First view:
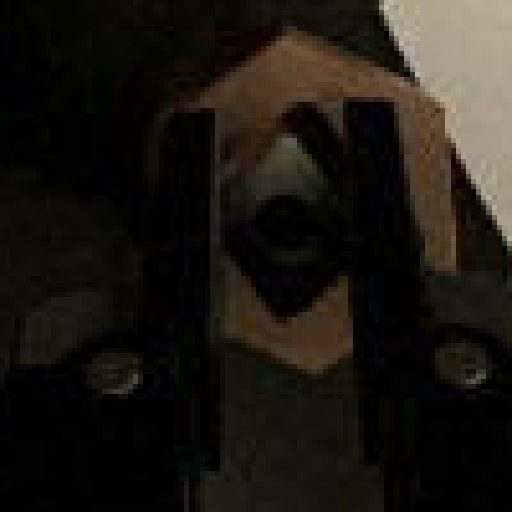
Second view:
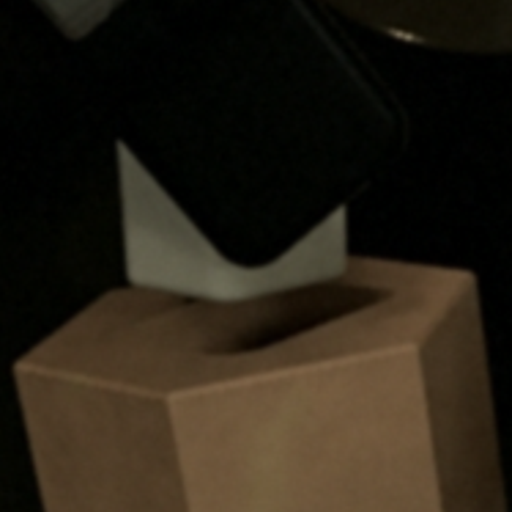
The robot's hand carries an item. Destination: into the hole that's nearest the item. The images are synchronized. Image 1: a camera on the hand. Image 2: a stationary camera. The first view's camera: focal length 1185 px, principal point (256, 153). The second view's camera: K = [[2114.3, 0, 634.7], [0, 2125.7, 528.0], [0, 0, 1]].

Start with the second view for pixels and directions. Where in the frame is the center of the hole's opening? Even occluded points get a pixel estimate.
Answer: (250, 315)
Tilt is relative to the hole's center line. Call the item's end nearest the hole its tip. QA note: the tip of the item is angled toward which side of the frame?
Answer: Left
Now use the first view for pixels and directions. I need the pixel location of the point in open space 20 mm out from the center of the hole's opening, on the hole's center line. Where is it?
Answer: (301, 243)
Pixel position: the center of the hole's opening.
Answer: (299, 208)
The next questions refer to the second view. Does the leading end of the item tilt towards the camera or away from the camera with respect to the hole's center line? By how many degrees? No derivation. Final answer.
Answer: Towards, 1°
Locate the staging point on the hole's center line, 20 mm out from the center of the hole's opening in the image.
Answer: (215, 115)
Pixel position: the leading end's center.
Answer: (239, 280)
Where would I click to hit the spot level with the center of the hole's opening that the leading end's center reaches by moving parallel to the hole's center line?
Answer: (244, 311)
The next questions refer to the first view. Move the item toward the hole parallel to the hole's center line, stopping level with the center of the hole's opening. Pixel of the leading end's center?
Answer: (285, 212)
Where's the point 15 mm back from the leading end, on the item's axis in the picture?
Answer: (284, 229)
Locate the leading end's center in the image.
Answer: (285, 217)
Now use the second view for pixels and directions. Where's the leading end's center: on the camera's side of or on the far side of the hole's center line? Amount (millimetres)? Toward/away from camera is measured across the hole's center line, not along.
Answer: Far side, 1.9 mm
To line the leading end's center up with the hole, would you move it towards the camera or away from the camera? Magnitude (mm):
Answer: Towards, 1.9 mm
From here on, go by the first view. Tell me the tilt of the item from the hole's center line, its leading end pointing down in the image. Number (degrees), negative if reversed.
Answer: 7
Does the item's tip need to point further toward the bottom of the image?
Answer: No
